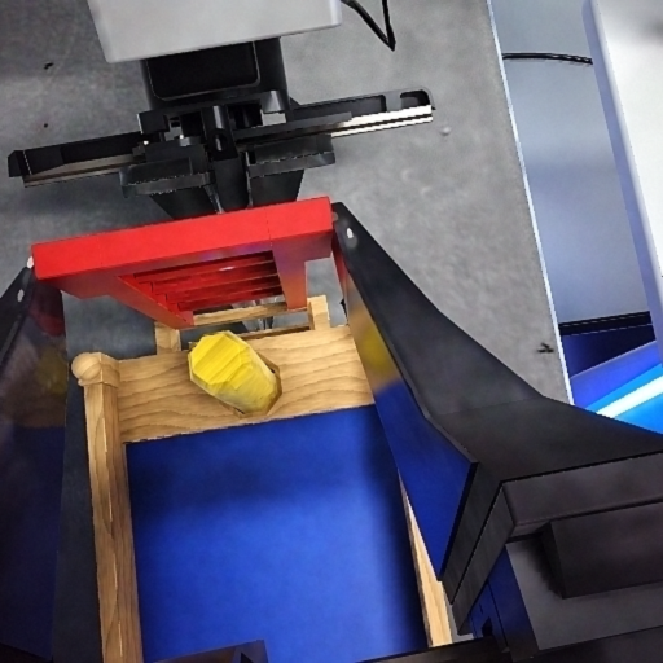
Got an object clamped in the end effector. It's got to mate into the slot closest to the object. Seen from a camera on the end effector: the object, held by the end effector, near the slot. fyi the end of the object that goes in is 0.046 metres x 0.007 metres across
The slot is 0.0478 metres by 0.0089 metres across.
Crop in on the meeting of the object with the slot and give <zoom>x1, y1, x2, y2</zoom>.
<zoom>80, 120, 380, 420</zoom>
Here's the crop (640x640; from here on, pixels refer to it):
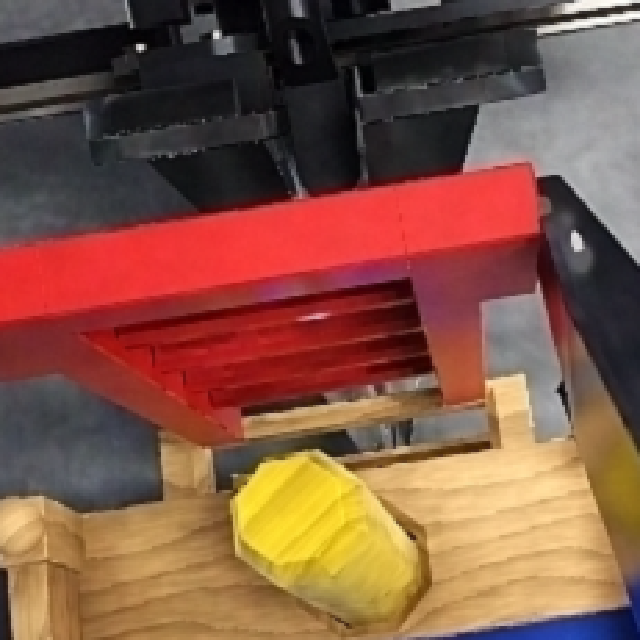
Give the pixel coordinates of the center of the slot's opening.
(345, 442)
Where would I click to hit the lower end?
(344, 406)
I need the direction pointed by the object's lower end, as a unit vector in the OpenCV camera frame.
[-0.03, 0.11, 0.99]
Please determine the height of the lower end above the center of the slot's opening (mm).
3.7 mm
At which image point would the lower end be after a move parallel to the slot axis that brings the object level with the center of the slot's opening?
(348, 412)
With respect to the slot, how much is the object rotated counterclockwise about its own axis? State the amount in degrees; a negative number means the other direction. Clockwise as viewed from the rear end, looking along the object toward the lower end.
+1
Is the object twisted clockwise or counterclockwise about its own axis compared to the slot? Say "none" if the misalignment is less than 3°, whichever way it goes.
none
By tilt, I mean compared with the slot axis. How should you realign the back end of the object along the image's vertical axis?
Tilt it up
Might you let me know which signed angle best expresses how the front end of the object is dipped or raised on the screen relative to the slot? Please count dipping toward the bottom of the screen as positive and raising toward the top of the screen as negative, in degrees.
-6°
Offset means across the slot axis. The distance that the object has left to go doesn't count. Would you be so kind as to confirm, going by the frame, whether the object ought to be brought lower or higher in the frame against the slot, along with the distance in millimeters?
Lower, 5.1 mm
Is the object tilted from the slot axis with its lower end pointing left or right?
left
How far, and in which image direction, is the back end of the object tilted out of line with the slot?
4° to the right
